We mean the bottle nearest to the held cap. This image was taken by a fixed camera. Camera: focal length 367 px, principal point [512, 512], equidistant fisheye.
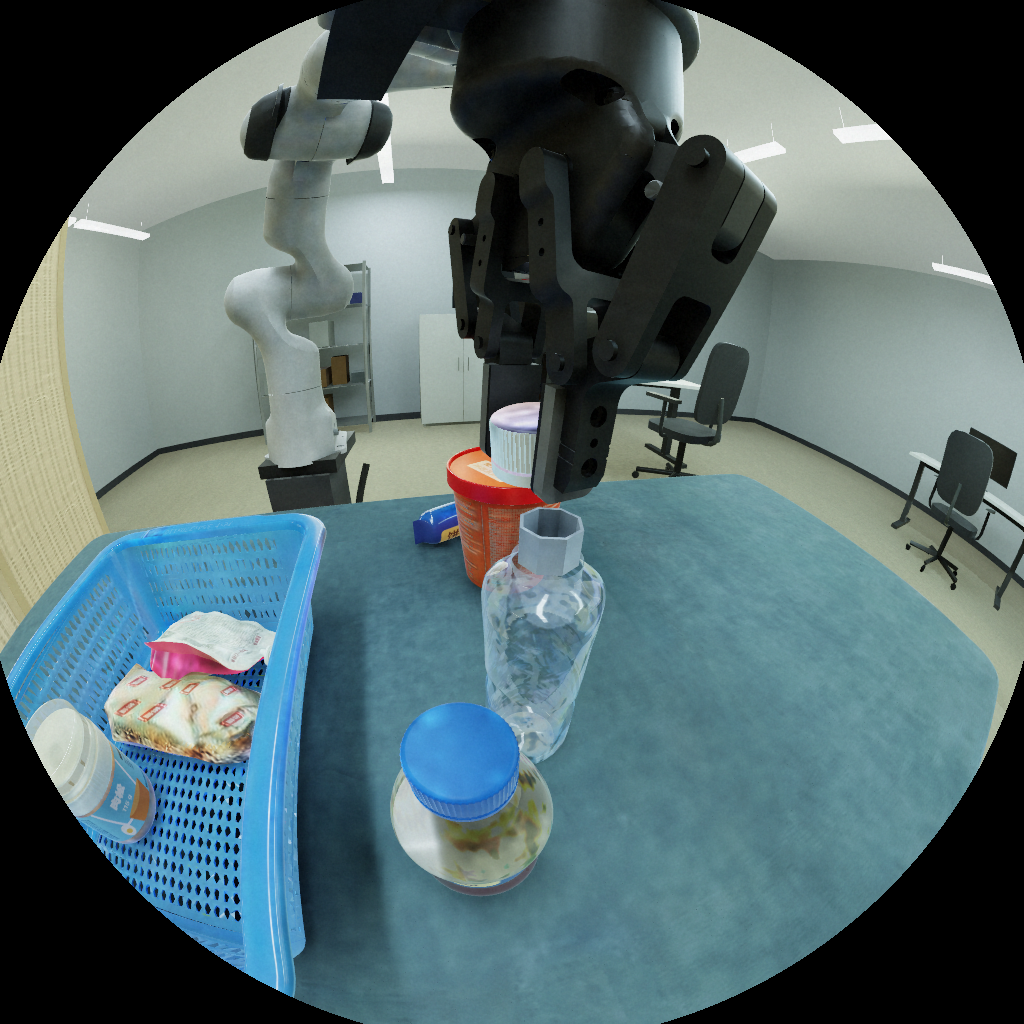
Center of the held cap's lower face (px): [535, 465]
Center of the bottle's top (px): [551, 522]
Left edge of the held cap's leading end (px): [492, 465]
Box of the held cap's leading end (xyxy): [492, 447, 579, 488]
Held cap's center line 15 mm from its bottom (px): [534, 428]
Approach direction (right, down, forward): [-0.03, 0.88, 0.47]
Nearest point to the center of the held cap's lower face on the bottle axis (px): [556, 467]
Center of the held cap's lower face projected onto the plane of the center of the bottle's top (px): [531, 520]

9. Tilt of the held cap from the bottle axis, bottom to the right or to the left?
Right

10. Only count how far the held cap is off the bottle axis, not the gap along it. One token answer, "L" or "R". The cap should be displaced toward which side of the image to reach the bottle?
R

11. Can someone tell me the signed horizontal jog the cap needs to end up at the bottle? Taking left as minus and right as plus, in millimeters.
+7.8 mm

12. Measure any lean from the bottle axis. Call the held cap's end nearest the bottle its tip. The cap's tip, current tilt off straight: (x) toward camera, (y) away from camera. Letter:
y
